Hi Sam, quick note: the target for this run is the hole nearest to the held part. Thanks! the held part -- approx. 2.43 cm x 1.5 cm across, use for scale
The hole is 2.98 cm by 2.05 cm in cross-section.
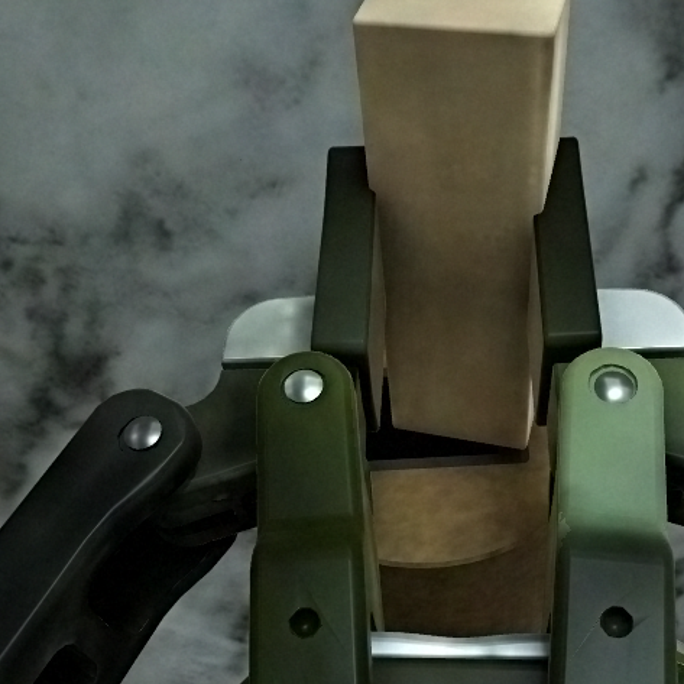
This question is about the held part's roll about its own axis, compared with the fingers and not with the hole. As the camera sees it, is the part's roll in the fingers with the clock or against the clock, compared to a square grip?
with the clock
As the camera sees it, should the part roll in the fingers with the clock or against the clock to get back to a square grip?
against the clock
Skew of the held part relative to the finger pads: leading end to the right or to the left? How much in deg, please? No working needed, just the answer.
0°
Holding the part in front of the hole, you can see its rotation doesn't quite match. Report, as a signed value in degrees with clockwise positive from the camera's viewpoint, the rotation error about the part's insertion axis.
+16 degrees
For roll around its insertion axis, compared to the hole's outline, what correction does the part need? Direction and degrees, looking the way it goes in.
Counterclockwise 16°
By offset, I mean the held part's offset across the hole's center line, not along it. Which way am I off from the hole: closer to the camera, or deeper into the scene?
Closer to the camera.
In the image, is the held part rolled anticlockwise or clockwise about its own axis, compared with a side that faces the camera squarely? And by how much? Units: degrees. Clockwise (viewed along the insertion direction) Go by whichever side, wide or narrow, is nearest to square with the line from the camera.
clockwise, 13°
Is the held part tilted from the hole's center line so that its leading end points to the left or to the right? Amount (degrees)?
0°
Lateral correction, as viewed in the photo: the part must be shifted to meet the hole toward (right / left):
Left
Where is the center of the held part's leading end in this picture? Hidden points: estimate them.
[466, 409]
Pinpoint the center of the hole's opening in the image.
[424, 414]
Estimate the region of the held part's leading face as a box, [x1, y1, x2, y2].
[391, 370, 540, 451]
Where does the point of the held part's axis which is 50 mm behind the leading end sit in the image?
[465, 180]
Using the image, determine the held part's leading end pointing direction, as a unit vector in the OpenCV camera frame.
[0.08, 0.64, 0.76]
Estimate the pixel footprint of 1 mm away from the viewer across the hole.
4.1
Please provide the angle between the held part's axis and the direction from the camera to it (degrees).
41°
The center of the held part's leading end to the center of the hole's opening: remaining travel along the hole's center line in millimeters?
3.0 mm
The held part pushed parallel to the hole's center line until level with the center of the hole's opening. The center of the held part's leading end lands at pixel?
[467, 420]
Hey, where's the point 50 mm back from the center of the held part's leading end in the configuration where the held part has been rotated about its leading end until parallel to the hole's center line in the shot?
[463, 179]
